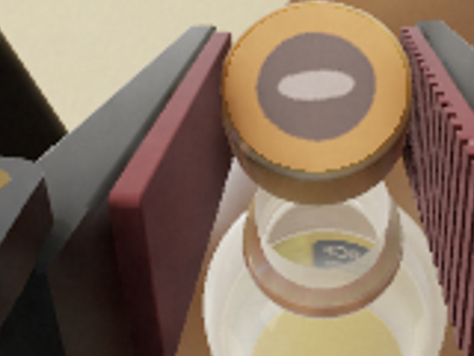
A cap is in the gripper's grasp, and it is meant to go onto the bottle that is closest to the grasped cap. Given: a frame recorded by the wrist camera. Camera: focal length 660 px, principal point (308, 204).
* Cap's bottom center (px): (317, 119)
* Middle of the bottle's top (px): (322, 228)
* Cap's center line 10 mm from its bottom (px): (316, 95)
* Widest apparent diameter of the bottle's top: 159 px
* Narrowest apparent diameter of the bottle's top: 145 px
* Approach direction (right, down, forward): [0.03, 0.44, 0.90]
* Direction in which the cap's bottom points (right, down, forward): [0.03, 0.28, 0.96]
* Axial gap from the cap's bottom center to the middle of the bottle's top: 25.6 mm
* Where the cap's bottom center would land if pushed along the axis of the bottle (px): (319, 185)

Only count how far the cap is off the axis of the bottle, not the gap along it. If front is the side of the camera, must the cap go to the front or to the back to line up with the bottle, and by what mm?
To the front, 10.1 mm.
